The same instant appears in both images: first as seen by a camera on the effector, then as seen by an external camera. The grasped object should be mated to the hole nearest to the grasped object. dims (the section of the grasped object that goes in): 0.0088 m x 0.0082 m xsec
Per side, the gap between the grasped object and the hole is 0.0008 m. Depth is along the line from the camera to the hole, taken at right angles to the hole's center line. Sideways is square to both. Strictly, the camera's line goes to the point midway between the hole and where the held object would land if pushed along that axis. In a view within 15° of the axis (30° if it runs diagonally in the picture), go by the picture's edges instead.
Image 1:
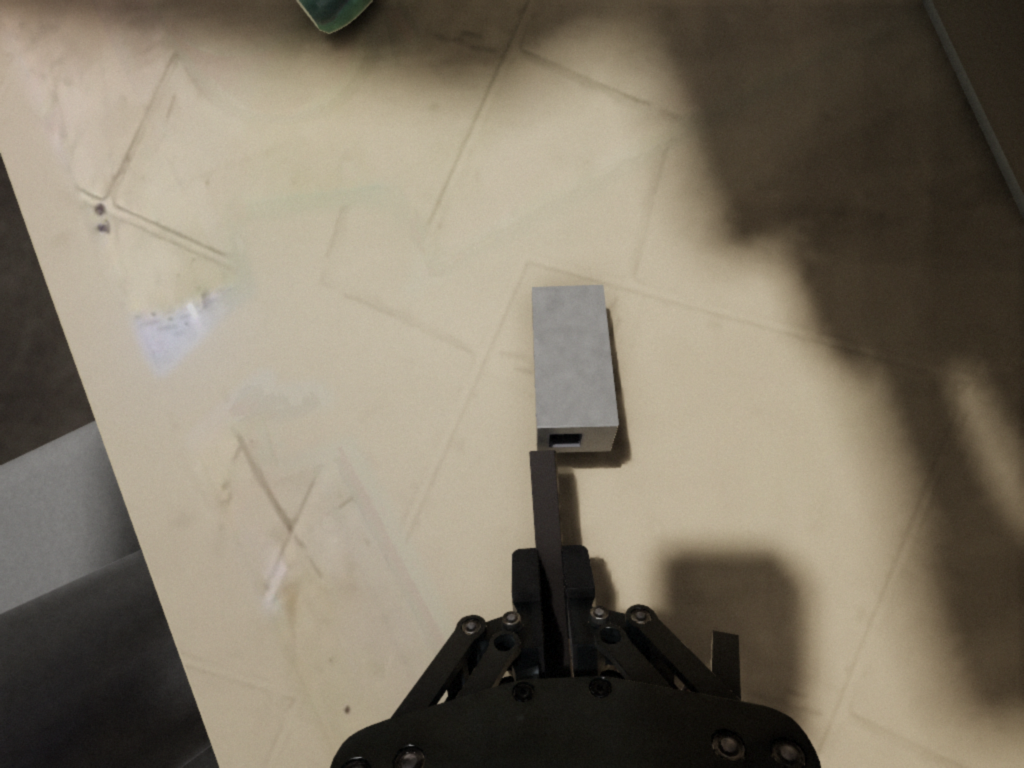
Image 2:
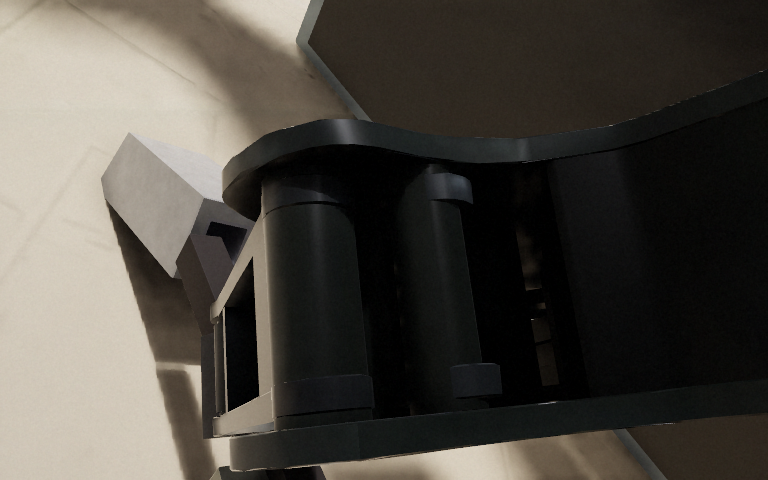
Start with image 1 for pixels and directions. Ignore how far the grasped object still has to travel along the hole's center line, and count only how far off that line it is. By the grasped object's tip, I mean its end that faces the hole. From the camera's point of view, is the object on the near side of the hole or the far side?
The far side.
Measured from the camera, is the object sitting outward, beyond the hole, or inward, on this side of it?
Outward
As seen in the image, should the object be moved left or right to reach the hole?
Right
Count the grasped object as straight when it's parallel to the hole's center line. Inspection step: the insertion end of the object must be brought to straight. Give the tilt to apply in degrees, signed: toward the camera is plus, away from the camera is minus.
-21.0°
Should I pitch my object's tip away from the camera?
Yes.
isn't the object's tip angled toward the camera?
yes
